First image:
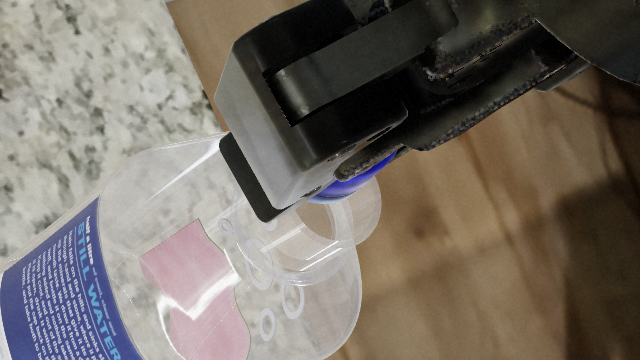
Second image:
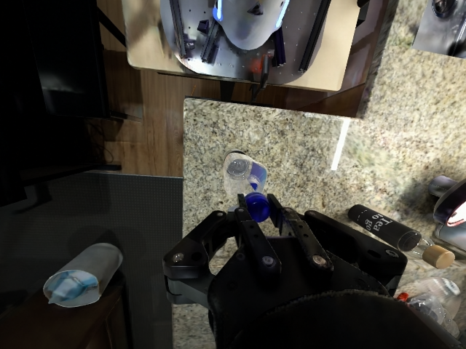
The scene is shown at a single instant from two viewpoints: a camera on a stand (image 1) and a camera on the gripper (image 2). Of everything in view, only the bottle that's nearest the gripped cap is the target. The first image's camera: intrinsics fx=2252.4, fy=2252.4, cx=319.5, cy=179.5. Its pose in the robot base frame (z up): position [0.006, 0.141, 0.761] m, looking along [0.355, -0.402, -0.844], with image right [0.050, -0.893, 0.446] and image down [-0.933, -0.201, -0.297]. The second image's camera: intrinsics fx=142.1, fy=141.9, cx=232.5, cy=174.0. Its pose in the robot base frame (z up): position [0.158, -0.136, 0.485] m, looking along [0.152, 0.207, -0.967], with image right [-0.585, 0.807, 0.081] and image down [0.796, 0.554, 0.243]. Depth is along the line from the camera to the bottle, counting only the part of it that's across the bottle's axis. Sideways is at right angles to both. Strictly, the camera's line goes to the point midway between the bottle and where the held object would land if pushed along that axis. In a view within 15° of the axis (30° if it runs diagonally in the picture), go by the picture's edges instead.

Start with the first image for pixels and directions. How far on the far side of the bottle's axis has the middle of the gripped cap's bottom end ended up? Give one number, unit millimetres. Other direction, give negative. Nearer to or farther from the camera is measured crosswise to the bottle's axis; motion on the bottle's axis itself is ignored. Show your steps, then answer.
The first image: leading end at (311, 141), bottle at (332, 195)
The second image: leading end at (254, 203), bottle at (252, 191)
Let g be the gap along the axis, d the offset away from the first image's camera, and s the offset downward in the first image
s ≈ -12.9 mm
In the first image it looks 2.5 mm out along the axis: 0.54 g + 0.84 d + 0.02 s = 2.5
In the second image it looks 13.3 mm out along the axis: 0.41 g - 0.38 d - 0.83 s = 13.3
Solving: g = 5.9 mm, d = -0.5 mm
Answer: -0.5
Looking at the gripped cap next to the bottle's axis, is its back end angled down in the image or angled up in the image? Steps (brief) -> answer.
Leading end at (311, 141)
10 mm back along its center line: (330, 124)
If it were straight, that would be at (331, 127)
The difference has a component of 2.8 px up in the image
At about 4.48 px/mm, that's 2.8 / 4.48 = 0.6 mm
Its back end leans asin(0.6 / 10) = 3° that way, so its leading end points down in the image
Answer: Up
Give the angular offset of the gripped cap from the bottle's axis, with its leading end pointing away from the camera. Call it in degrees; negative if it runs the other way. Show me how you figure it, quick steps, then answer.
If it were straight, the gripped cap would be seen about 33° from end-on
It's seen about 36° from end-on
Its back end leans 36 - 33 = 3° away from the camera, so its leading end points toward the camera
Answer: -3
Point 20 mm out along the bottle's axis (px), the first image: (373, 168)
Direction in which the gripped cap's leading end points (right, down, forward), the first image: [-0.44, 0.37, 0.82]
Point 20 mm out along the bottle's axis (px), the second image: (256, 198)
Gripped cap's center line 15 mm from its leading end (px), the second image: (257, 210)
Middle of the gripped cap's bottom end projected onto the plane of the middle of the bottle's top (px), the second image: (253, 201)
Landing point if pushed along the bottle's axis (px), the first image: (299, 149)
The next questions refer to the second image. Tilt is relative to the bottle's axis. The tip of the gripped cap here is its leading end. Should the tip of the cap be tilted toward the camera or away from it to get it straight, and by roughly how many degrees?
Away from the camera, 2°
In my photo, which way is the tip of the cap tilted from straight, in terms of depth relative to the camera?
Toward the camera
